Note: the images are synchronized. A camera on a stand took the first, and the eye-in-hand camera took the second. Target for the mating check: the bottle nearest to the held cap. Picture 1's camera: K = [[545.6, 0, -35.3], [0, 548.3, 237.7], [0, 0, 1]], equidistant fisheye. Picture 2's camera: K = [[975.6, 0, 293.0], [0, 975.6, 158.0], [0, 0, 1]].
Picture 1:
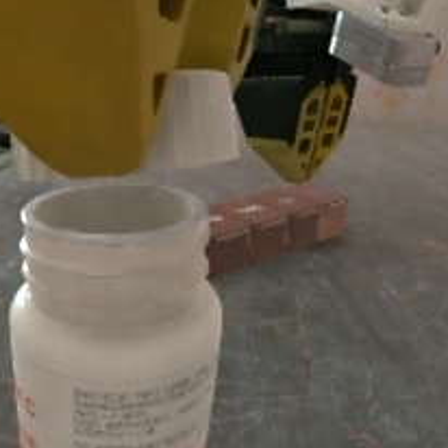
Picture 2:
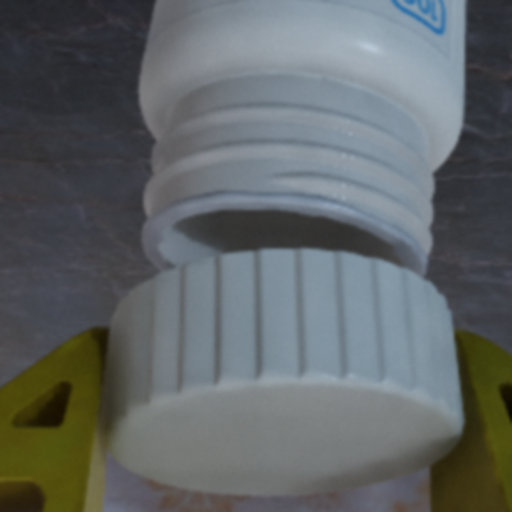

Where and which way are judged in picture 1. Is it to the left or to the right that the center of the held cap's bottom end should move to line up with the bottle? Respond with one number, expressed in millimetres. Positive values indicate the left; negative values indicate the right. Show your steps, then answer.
Leading end at (127, 165), bottle at (113, 206)
Gap along the axis ≈ 7.7 mm
Pushed straight on, it lands at (128, 205)
Its miss has a component of 14.8 px to the right
Scale that way ≈ 5.22 px/mm
Offset = 14.8 / 5.22 = 2.8 mm
Answer: 2.8

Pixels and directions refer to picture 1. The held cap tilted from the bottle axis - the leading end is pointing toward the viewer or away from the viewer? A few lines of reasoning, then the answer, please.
If it were straight, the held cap would be seen about 77° from end-on
It's seen about 86° from end-on
Its rear end leans 86 - 77 = 9° away from the viewer, so its leading end points toward the viewer
Answer: Toward

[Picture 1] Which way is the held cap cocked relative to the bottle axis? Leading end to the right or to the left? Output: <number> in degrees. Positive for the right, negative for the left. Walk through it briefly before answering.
Leading end at (127, 165)
10 mm back along its center line: (120, 111)
If it were straight, that would be at (124, 111)
The difference has a component of 3.9 px to the left
At about 5.41 px/mm, that's 3.9 / 5.41 = 0.7 mm
Its rear end leans asin(0.7 / 10) = 4° that way, so its leading end points to the right
Answer: 4
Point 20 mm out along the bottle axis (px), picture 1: (108, 99)
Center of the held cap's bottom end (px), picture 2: (281, 329)
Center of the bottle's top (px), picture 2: (282, 263)
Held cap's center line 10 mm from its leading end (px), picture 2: (283, 408)
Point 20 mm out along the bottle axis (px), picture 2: (263, 423)
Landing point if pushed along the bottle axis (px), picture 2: (288, 271)

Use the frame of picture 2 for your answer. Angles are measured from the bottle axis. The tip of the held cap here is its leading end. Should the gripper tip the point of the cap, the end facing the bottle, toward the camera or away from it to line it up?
Toward the camera

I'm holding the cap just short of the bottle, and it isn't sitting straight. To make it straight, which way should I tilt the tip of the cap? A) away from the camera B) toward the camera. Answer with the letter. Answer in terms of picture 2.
B

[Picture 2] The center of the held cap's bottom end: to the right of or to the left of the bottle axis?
Right

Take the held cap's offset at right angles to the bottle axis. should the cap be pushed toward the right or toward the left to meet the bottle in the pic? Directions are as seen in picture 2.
toward the left
